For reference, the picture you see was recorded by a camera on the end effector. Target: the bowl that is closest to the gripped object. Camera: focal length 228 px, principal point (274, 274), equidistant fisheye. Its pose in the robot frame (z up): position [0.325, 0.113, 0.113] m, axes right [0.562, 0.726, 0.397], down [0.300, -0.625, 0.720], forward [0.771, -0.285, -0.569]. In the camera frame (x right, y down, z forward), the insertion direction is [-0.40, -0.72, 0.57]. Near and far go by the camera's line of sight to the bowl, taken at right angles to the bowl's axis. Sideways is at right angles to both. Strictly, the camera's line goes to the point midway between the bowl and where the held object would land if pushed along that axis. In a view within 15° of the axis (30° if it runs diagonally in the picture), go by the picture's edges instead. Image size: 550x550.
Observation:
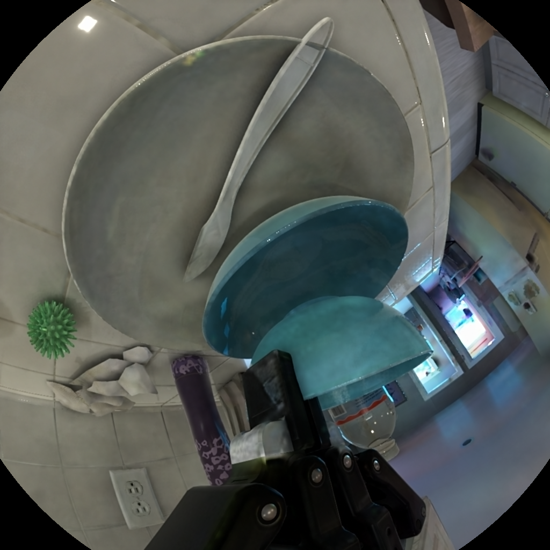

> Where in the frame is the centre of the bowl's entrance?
(319, 302)
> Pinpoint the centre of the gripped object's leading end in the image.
(314, 316)
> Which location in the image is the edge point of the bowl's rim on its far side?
(333, 328)
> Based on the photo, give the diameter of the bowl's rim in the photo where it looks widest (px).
226
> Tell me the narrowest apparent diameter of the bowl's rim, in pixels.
106
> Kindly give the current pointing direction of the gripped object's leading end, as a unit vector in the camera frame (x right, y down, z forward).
[-0.22, -0.73, 0.65]
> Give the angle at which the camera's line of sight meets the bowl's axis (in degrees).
67
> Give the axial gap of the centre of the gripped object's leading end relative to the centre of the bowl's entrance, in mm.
7.1
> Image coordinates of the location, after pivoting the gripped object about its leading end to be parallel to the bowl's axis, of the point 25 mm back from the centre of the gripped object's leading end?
(334, 350)
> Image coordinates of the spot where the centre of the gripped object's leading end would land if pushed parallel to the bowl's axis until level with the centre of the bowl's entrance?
(309, 307)
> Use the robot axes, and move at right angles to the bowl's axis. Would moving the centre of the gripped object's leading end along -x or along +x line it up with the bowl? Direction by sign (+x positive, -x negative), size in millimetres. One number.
3.5
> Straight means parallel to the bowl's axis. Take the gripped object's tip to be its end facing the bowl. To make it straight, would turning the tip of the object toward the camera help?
Yes
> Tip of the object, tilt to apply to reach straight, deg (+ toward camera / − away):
7°
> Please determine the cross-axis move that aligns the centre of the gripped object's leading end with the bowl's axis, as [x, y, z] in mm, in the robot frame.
[3.5, 6.5, 0.0]
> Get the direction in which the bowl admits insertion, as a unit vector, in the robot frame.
[0.00, 0.00, -1.00]
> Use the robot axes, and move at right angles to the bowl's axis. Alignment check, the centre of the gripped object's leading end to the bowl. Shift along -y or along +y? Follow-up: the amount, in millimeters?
6.5 mm +y
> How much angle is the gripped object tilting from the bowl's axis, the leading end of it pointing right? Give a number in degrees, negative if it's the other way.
9
